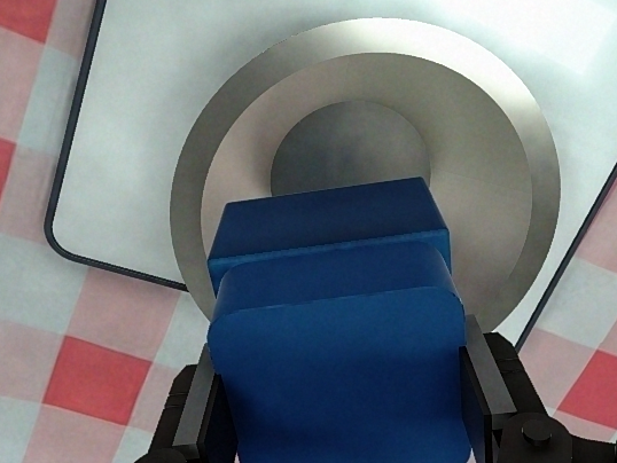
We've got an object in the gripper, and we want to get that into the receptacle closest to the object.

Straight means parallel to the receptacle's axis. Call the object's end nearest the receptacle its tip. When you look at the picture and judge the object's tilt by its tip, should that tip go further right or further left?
The tip should go further left.
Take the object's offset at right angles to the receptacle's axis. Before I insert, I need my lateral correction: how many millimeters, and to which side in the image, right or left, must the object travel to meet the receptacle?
16.8 mm, right
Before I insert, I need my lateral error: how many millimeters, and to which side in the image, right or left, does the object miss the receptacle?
16.8 mm, left
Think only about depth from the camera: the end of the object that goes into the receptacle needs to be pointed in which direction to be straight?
Away from the camera
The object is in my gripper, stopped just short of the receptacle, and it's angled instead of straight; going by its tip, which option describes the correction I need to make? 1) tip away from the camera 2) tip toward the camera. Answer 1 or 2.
1
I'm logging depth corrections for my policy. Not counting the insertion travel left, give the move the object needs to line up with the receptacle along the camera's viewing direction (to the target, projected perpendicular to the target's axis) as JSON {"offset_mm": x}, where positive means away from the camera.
{"offset_mm": -9.5}
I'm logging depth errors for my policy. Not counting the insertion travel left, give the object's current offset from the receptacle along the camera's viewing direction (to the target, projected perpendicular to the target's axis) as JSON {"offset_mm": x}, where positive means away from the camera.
{"offset_mm": 9.5}
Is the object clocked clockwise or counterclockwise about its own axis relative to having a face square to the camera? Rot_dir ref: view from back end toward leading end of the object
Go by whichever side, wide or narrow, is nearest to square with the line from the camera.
counterclockwise
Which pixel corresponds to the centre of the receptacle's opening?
[370, 222]
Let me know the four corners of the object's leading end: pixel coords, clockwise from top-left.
[224, 201], [423, 174], [435, 337], [260, 359]
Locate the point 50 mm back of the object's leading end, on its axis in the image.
[344, 376]
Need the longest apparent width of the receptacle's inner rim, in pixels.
333 px
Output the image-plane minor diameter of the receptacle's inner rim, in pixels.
300 px
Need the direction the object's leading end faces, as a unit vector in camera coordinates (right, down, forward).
[-0.01, -0.40, 0.92]
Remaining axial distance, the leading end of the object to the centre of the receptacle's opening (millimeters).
9.1 mm
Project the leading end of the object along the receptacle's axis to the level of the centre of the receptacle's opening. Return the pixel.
[332, 261]
